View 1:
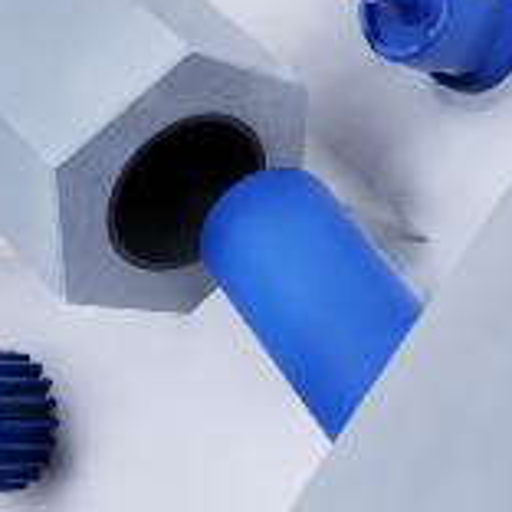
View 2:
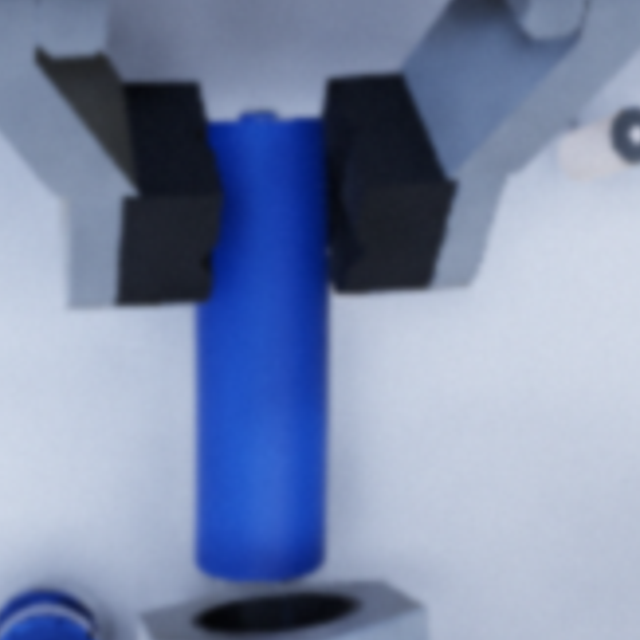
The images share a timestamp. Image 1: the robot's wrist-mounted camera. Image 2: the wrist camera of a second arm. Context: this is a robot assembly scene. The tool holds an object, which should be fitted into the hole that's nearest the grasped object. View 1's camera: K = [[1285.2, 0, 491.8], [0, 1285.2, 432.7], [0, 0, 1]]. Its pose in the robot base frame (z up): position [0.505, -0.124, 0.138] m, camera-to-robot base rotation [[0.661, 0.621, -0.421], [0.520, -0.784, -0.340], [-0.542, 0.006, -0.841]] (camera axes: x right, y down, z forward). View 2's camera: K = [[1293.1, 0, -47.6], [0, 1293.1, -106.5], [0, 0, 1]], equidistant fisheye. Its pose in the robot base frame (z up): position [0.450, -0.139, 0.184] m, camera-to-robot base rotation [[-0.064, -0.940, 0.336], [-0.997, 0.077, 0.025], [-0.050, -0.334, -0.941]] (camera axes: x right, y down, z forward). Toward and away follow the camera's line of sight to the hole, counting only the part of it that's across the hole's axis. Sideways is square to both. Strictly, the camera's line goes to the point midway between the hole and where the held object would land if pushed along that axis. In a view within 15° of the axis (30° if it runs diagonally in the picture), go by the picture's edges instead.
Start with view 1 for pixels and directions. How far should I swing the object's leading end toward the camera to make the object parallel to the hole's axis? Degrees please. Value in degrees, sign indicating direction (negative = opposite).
7
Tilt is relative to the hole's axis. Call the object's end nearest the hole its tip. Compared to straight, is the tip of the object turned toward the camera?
No
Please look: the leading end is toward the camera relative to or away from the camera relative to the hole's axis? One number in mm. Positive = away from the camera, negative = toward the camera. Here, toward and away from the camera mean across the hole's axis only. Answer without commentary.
6
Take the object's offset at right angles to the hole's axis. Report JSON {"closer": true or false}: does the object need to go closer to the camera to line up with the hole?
{"closer": true}
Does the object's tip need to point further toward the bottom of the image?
Yes
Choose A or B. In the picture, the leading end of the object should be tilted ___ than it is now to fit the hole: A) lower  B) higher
A
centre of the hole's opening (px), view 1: (189, 195)
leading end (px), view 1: (265, 225)
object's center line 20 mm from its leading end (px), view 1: (360, 348)
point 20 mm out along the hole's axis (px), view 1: (312, 313)
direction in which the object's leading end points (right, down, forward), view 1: [-0.54, -0.66, 0.53]
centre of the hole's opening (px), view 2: (276, 612)
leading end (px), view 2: (259, 564)
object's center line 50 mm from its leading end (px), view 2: (259, 116)
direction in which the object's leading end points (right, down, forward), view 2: [0.01, 0.98, -0.18]
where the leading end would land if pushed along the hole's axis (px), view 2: (262, 600)
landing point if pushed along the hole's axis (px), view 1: (241, 203)
